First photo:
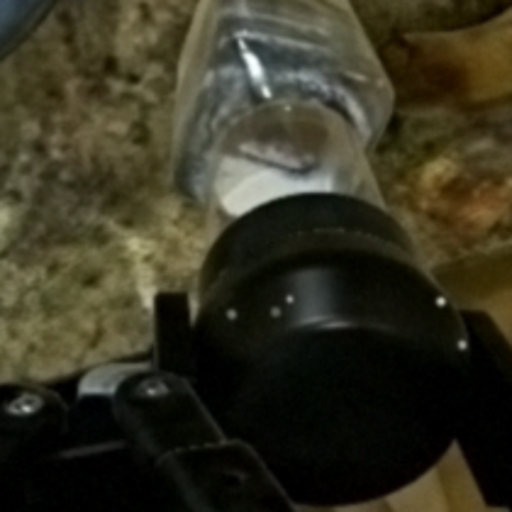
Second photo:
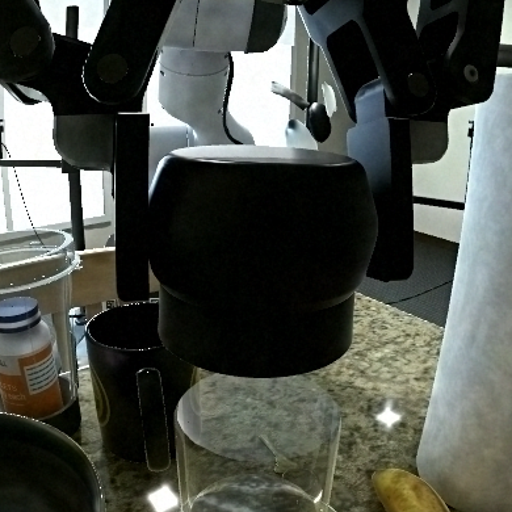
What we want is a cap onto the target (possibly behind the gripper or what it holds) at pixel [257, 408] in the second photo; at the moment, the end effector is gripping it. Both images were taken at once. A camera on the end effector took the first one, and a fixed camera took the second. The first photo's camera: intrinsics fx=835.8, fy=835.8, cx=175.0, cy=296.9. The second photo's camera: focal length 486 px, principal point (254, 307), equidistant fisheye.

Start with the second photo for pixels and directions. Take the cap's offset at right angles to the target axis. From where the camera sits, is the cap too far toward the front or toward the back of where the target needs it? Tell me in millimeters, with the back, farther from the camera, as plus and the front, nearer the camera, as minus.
+2.8 mm
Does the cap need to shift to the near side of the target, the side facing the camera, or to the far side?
near
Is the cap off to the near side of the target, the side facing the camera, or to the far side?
far
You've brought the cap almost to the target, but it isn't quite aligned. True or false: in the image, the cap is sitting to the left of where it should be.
True
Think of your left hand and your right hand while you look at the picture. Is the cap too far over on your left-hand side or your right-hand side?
It's too far over on the left-hand side.
